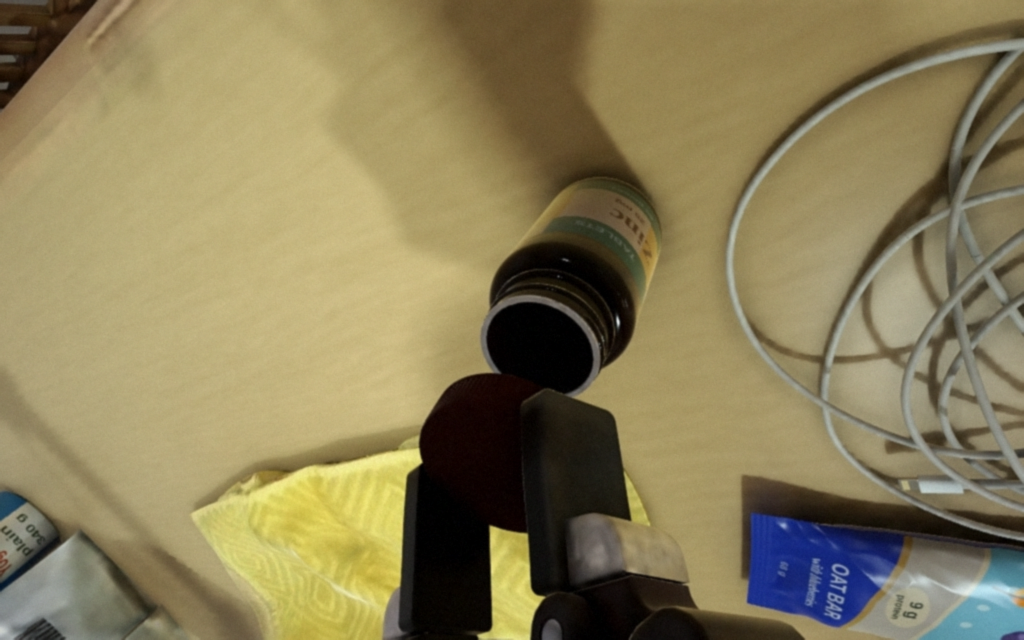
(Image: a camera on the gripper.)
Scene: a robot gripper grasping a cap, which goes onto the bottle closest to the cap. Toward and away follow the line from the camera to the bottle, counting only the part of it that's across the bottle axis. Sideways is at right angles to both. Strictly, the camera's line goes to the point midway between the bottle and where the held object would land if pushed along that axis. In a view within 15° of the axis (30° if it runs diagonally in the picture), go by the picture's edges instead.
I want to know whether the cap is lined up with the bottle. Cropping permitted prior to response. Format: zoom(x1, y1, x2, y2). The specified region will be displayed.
zoom(410, 190, 760, 540)
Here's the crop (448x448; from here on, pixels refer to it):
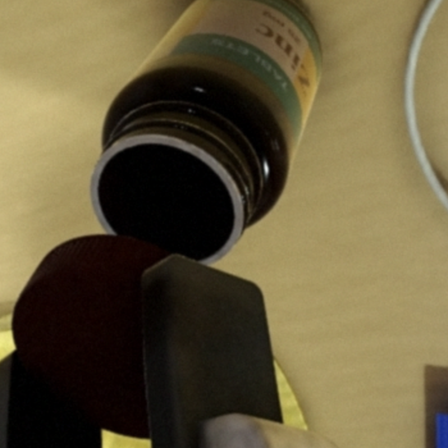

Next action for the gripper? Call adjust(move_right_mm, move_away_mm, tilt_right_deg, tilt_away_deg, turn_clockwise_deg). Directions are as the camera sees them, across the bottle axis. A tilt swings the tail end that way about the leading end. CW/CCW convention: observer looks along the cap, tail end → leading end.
adjust(-5.1, -4.3, 0, -1, 0)

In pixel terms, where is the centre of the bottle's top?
(163, 206)

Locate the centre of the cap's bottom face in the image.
(131, 321)

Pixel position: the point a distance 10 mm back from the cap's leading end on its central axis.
(112, 360)

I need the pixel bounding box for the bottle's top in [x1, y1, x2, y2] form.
[88, 136, 242, 271]

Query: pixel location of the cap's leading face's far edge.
(99, 380)

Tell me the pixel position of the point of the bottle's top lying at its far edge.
(136, 259)

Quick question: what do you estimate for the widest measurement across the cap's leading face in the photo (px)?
219

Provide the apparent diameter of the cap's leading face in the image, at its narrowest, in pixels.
146

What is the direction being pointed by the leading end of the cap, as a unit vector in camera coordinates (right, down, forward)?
[0.35, -0.52, 0.78]

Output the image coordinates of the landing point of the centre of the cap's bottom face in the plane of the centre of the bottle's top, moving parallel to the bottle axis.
(177, 230)

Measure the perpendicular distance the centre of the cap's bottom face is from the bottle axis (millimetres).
6.6
